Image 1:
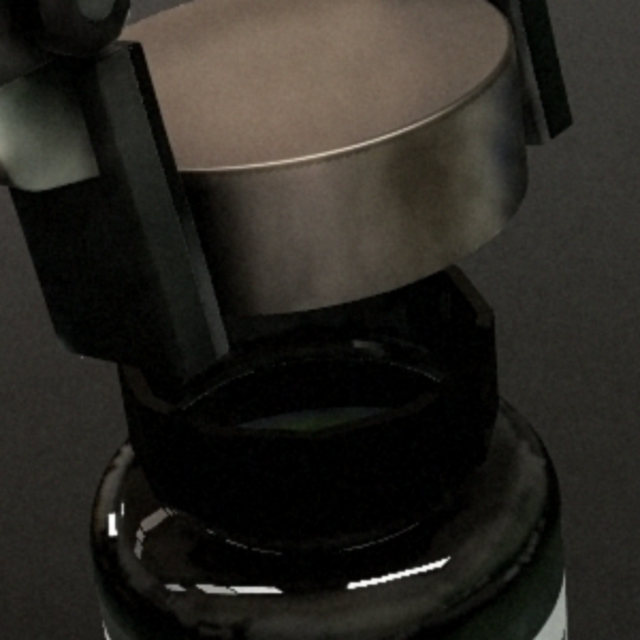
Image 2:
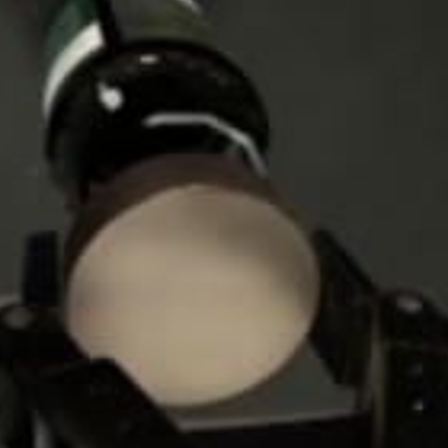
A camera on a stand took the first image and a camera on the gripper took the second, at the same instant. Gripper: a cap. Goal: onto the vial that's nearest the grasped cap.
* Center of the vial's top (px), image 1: [304, 330]
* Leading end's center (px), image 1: [303, 202]
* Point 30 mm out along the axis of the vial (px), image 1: [280, 117]
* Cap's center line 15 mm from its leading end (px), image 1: [282, 87]
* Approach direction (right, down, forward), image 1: [0.08, 0.81, 0.59]
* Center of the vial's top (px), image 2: [176, 201]
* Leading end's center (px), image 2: [182, 263]
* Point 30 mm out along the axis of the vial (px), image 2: [198, 274]
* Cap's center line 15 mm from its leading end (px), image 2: [193, 300]
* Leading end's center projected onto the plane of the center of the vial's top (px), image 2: [168, 215]
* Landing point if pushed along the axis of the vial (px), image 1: [319, 346]
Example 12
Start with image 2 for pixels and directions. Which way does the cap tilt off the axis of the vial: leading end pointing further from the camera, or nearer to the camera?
Further
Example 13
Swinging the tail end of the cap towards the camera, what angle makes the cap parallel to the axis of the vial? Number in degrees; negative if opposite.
-5
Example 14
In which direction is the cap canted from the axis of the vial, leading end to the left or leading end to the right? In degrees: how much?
Left, 1°
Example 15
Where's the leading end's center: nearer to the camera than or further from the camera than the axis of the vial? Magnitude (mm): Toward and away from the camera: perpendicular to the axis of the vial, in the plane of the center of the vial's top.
Further, 3.3 mm
